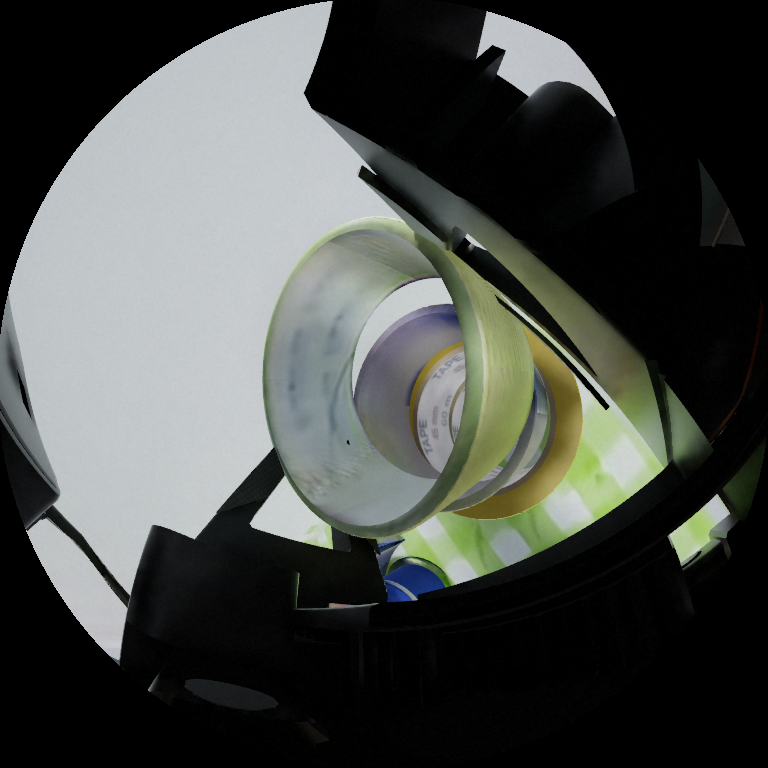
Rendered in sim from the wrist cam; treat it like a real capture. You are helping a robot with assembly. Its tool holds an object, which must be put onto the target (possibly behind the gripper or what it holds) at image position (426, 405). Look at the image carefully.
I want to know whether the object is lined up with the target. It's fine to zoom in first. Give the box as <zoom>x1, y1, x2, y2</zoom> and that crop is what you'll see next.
<zoom>200, 180, 670, 650</zoom>
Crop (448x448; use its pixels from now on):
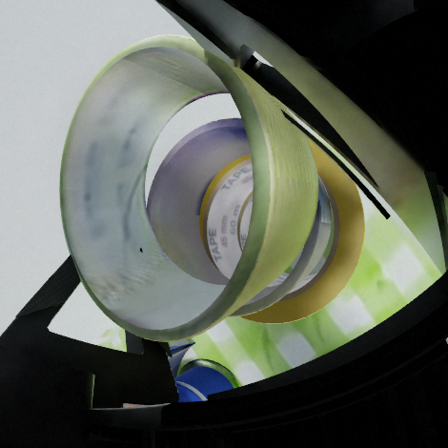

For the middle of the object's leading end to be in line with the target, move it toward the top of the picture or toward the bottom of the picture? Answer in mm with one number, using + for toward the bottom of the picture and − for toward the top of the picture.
+9.8

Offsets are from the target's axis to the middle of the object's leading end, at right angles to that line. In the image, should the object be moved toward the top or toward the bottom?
Bottom
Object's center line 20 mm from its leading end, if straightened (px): (176, 180)
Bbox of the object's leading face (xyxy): [140, 84, 318, 293]
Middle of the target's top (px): (216, 215)
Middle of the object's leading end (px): (209, 189)
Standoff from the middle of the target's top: 7.1 mm

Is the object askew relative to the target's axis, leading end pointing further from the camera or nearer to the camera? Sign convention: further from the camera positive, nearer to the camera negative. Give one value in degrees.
-1

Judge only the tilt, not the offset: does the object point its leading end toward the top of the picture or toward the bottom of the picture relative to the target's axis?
Up

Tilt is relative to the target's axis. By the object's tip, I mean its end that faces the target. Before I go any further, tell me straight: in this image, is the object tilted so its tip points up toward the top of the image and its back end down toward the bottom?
Yes
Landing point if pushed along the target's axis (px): (219, 191)
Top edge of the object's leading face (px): (219, 85)
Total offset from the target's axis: 9.9 mm
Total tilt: 8°
